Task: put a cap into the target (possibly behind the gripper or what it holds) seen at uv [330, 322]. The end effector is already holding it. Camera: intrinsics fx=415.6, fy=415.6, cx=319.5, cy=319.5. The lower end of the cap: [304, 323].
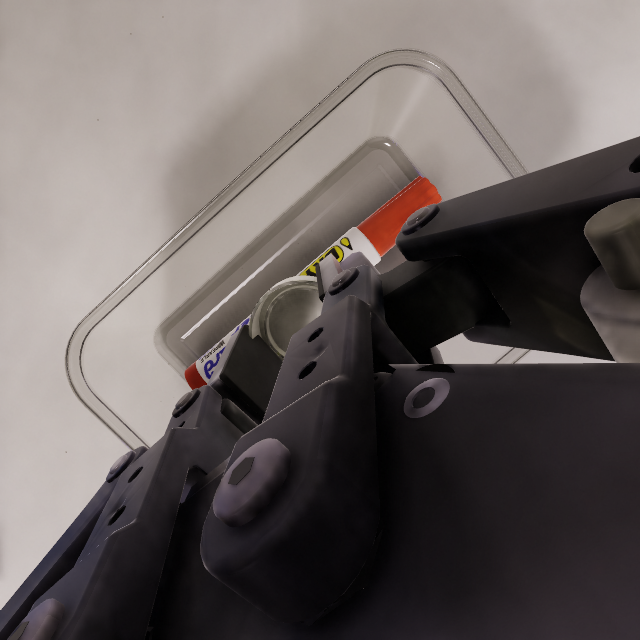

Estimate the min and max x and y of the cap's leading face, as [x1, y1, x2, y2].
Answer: [256, 275, 353, 368]
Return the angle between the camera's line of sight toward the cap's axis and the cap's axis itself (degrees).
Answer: 17°
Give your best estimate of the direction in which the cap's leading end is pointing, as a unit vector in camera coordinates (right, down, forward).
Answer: [0.03, -0.27, 0.96]
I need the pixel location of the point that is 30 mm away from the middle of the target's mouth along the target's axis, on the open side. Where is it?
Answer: [338, 339]
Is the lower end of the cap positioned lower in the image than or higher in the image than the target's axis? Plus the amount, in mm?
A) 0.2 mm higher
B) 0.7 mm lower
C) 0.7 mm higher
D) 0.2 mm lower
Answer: C
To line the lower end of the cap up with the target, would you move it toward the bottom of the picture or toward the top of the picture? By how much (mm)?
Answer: Down, 0.7 mm
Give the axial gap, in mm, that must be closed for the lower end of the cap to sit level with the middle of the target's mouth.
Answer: Unclear from nearly end-on: about 3 to 19 mm. A look from the side would settle it.
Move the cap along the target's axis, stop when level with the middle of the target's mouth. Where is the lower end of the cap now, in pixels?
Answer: [304, 320]
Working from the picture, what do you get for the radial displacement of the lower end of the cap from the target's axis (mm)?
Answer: 8.9 mm
